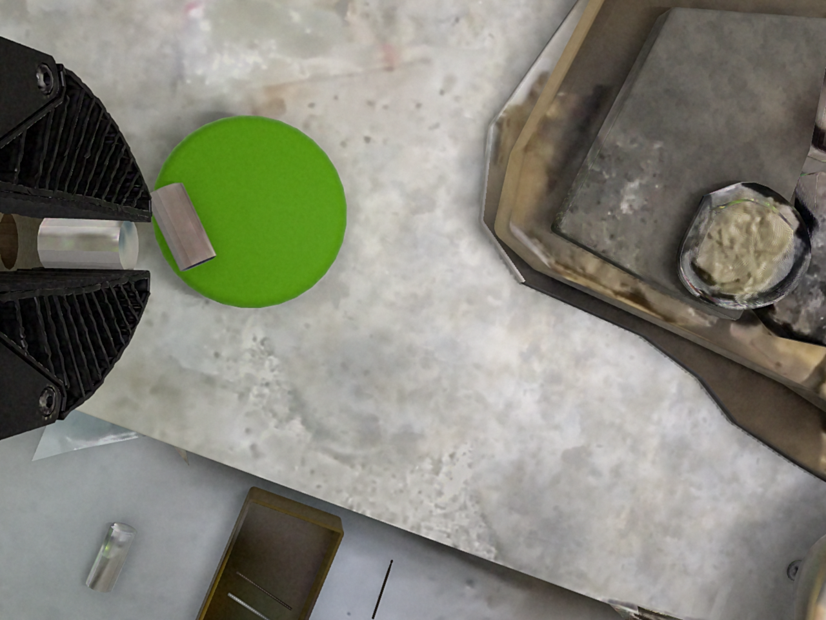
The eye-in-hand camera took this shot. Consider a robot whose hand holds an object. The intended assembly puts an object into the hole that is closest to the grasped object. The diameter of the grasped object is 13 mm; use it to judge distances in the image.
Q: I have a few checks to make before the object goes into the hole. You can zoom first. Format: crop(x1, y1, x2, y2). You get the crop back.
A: crop(0, 150, 200, 350)
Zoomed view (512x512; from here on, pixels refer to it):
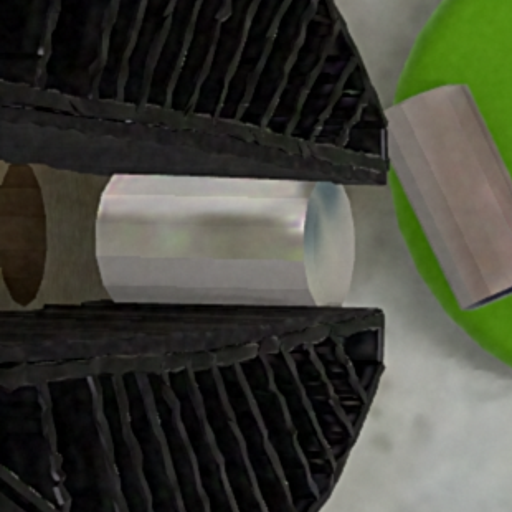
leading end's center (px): (125, 239)
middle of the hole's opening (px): (22, 233)
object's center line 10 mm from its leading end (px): (233, 242)
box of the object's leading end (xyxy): [91, 168, 156, 310]
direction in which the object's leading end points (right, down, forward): [-1.00, -0.02, 0.01]
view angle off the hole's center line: 72 degrees
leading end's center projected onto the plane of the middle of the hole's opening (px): (13, 238)
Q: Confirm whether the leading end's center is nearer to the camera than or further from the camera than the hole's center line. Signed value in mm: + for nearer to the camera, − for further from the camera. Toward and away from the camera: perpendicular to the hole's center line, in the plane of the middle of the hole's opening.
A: 2
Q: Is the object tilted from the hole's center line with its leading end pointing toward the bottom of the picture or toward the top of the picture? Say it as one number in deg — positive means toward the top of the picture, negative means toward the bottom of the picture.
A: 0
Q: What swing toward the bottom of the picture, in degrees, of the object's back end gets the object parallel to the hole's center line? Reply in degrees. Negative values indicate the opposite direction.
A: 0
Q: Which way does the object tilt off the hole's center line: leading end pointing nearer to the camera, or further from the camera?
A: further
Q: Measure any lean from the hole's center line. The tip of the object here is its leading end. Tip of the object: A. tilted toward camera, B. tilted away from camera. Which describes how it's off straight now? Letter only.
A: B
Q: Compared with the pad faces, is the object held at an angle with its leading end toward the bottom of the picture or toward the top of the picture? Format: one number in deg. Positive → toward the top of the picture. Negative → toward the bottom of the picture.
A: 0
